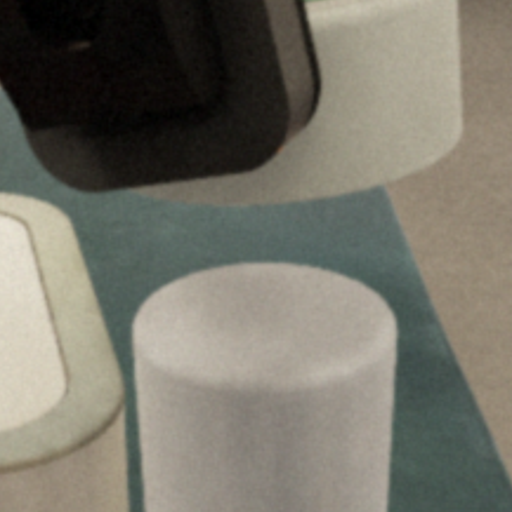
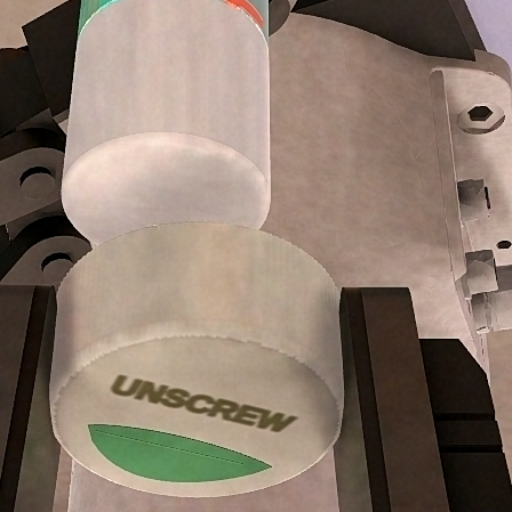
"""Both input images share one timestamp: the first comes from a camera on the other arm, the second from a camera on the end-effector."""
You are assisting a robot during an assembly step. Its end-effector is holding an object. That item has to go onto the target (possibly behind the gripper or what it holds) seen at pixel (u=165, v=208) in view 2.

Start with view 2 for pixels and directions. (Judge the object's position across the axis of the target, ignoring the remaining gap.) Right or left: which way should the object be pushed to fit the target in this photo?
It should be pushed to the left.

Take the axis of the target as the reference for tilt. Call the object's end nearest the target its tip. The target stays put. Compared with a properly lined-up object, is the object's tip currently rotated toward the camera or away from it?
The tip is rotated 5° away from the camera.

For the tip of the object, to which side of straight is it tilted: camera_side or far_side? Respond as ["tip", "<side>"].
["tip", "far_side"]
